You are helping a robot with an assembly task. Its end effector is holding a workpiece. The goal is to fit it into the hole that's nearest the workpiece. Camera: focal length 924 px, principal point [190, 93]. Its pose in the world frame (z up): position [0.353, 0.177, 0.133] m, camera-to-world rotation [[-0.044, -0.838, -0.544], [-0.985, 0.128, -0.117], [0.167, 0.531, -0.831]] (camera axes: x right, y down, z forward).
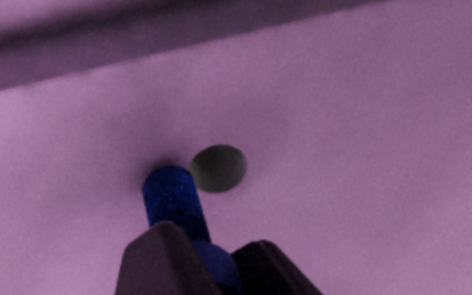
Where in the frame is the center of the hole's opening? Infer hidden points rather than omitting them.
[218, 170]
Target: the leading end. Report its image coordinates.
[167, 185]
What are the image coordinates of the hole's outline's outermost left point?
[189, 178]
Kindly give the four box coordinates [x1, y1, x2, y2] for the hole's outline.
[189, 146, 246, 192]
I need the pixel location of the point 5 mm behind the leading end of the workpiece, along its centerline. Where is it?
[172, 205]
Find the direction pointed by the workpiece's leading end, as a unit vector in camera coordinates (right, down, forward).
[-0.16, -0.53, 0.83]
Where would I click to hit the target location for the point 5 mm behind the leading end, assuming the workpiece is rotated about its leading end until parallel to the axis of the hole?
[172, 205]
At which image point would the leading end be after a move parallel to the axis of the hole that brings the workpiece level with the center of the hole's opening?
[166, 181]
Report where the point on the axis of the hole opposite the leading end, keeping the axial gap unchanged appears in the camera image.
[219, 174]
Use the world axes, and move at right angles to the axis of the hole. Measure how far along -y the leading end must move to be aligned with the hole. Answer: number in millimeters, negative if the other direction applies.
+8.1
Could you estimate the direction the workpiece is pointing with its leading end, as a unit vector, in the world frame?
[0.00, -0.01, -1.00]
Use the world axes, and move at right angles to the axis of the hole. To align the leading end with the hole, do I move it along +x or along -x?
+x
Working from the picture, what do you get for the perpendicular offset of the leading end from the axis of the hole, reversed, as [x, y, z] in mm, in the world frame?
[0.8, -8.1, 0.0]
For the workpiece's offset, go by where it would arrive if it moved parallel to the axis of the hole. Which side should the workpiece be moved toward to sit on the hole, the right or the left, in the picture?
right
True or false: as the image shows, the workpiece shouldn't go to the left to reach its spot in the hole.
True
